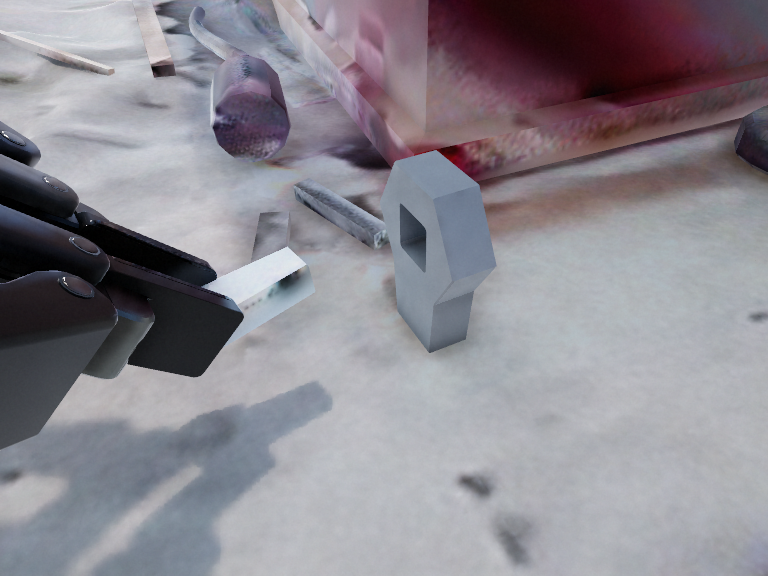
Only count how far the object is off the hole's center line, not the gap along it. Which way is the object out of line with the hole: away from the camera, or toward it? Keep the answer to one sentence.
It is out of line toward the camera.
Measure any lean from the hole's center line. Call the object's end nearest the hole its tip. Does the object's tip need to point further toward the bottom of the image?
Yes
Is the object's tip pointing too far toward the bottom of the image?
No
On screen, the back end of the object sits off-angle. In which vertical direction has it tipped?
Down
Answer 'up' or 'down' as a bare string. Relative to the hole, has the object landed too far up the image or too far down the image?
up
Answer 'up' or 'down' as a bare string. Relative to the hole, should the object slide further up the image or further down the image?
down
